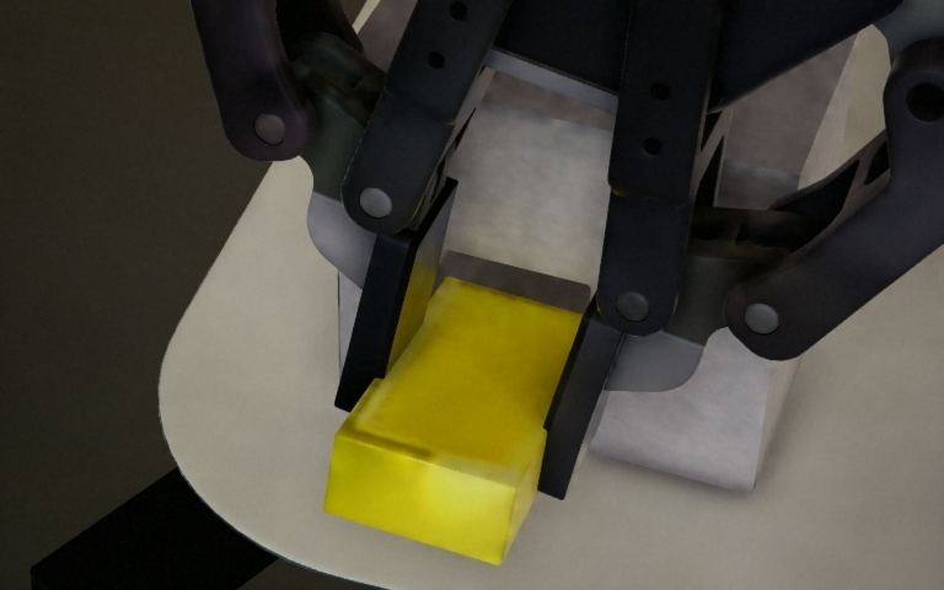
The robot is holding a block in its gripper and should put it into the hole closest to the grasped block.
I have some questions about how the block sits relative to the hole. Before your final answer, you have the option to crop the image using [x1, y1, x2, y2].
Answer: [310, 80, 820, 590]
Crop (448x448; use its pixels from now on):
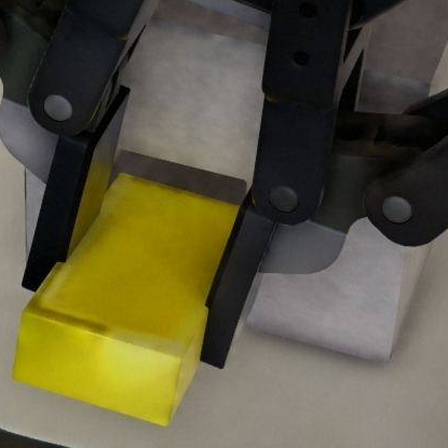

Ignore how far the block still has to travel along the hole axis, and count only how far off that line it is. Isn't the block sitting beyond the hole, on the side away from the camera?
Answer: Yes

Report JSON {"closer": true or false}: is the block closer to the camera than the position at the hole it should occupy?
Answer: {"closer": false}

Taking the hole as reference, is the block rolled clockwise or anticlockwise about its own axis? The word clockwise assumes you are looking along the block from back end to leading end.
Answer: Clockwise

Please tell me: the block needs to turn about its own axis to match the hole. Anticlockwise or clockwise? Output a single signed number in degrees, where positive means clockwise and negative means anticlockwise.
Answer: -4

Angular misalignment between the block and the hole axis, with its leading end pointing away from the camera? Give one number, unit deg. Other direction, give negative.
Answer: 15

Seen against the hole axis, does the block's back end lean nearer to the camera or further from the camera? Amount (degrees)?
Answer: 15° nearer

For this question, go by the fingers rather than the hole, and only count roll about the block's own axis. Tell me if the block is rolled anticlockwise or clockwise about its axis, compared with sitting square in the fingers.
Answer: Anticlockwise

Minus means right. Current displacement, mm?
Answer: -5.7 mm

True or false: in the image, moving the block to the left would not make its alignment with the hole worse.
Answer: True
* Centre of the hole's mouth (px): (165,195)
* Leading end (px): (183,222)
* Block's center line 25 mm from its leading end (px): (149,278)
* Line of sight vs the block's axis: 30°
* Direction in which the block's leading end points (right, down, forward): [0.27, -0.41, 0.87]
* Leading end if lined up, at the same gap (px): (159,207)
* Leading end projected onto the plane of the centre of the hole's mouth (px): (190,210)
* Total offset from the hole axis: 5.7 mm
